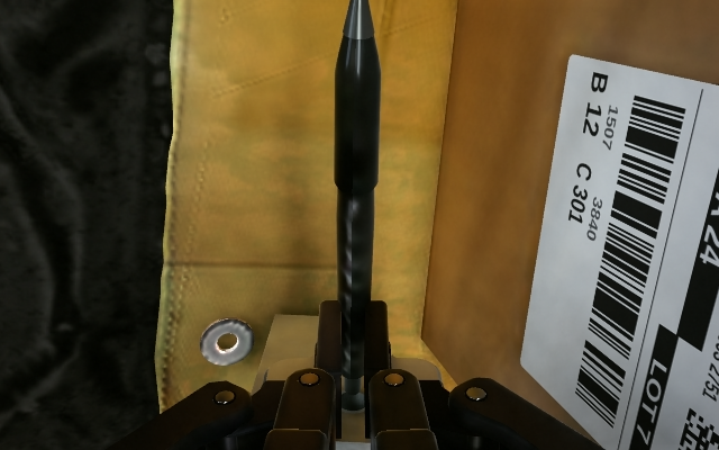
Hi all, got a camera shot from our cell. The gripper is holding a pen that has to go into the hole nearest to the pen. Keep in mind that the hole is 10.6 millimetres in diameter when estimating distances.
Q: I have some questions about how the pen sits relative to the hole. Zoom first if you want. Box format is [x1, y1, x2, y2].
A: [290, 280, 440, 430]
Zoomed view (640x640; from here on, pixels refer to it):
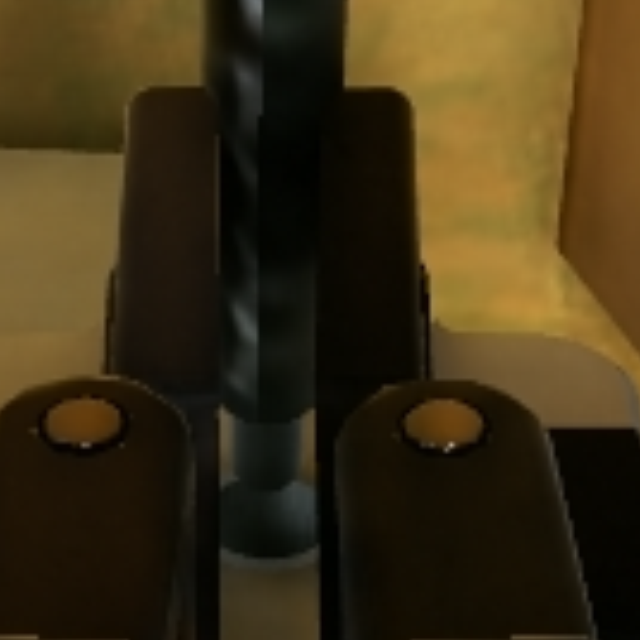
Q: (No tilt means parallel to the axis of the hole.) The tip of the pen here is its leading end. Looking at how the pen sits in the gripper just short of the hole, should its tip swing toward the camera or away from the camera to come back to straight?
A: Its tip should swing 22° toward the camera.
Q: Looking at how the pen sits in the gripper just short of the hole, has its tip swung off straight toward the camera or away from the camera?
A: Its tip has swung 22° away from the camera.
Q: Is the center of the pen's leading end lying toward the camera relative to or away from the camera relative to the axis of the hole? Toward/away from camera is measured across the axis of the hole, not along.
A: away
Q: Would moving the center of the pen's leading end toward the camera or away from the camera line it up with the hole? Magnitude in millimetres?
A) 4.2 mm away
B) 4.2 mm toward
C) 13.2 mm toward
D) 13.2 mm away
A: B
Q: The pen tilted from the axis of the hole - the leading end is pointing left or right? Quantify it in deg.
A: 0°
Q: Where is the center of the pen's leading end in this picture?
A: (266, 459)
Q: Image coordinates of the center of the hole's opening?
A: (267, 516)
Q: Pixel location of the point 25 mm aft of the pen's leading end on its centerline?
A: (269, 279)
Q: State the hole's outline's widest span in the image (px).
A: 132 px
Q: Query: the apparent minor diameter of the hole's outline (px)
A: 83 px
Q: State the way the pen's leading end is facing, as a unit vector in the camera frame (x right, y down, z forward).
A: [-0.02, 0.72, 0.70]
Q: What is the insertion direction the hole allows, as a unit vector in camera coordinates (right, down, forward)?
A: [-0.03, 0.93, 0.38]
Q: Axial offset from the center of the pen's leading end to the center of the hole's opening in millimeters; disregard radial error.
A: 2.5 mm
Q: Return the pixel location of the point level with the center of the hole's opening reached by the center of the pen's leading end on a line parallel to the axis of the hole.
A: (265, 484)
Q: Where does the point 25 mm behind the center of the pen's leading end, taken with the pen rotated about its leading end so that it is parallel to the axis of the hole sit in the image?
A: (274, 192)
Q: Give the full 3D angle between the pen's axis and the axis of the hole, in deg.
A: 22°
